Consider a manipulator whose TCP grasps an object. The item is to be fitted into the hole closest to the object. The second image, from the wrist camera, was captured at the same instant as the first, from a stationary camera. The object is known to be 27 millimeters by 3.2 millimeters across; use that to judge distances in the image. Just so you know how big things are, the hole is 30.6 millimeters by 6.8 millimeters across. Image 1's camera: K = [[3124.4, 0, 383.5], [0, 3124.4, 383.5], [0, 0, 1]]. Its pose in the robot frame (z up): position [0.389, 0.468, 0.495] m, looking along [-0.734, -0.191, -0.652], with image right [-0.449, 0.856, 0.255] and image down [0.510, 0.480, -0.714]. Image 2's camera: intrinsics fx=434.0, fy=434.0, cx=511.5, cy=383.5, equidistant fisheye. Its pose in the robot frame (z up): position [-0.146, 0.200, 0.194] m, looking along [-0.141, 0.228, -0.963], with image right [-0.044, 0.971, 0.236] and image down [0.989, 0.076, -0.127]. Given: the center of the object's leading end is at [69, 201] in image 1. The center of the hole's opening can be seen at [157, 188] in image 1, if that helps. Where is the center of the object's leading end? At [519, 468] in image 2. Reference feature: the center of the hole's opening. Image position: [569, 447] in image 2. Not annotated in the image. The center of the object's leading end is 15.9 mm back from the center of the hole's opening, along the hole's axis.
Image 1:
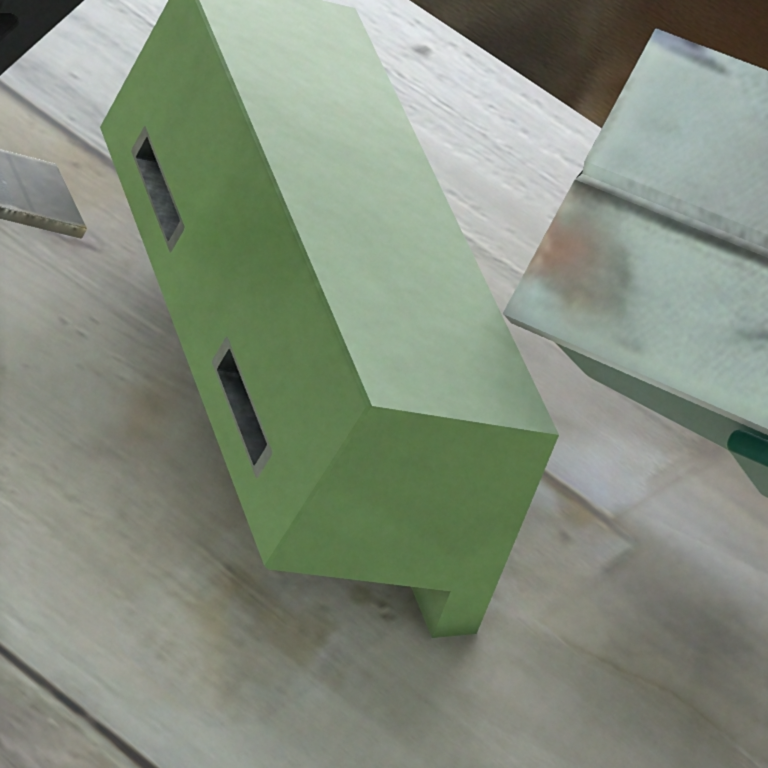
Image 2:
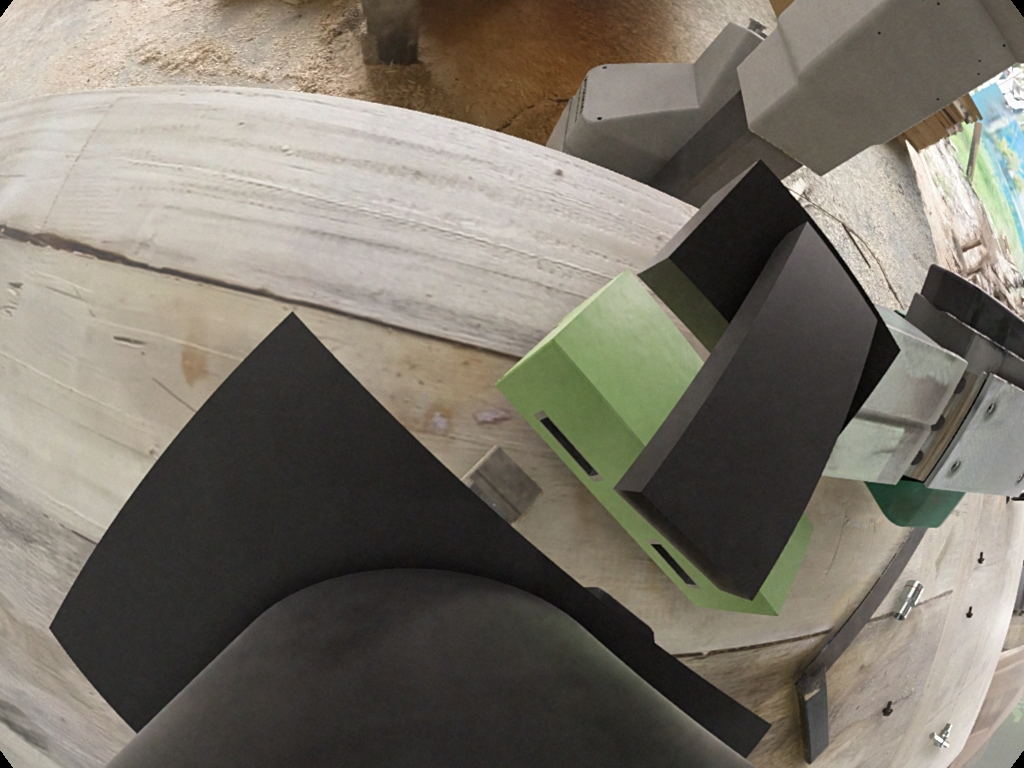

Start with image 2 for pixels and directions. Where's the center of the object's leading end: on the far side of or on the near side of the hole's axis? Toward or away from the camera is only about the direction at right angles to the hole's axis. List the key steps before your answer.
Image 2: leading end at [519, 468], hole at [569, 447]
Image 1: leading end at [69, 201], hole at [157, 188]
Let g be the gap along the axis, d the offset away from image 2's camera, and s the offset to the right in image 2
s ≈ -8.9 mm
In image 2 it looks 18.9 mm out along the axis: 0.89 g + 0.46 d + 0.01 s = 18.9
In image 1 it looks 6.8 mm across the axis (down is positive): 0.93 d + 0.37 s = 6.8
Solving: g = 15.7 mm, d = 10.9 mm
Final answer: Far side
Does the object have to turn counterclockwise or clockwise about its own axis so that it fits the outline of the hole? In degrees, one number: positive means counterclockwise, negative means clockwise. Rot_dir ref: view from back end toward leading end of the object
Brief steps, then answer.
Across its leading end, its midline runs from [495, 444] to [543, 492]
Matched to the hole, that would run from [497, 443] to [542, 493]
So it's rolled about 6° counterclockwise
Final answer: -6
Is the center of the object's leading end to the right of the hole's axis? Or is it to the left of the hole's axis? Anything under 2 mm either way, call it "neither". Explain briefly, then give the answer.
Leading end at [519, 468], hole at [569, 447]
Gap along the axis ≈ 15.9 mm
Pushed straight in, it lands at [544, 442]
Its miss has a component of 22.4 px left
Scale that way ≈ 2.52 px/mm
Offset = 22.4 / 2.52 = 8.9 mm
Final answer: Left
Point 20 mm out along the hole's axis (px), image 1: [81, 173]
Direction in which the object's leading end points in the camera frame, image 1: [0.81, 0.19, 0.55]
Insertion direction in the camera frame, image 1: [0.84, 0.13, 0.53]
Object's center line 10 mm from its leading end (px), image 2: [503, 486]
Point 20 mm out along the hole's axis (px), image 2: [537, 484]
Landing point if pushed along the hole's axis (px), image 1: [128, 212]
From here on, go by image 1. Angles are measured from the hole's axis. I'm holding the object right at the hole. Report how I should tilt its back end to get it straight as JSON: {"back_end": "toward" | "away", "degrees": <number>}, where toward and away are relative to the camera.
{"back_end": "away", "degrees": 2}
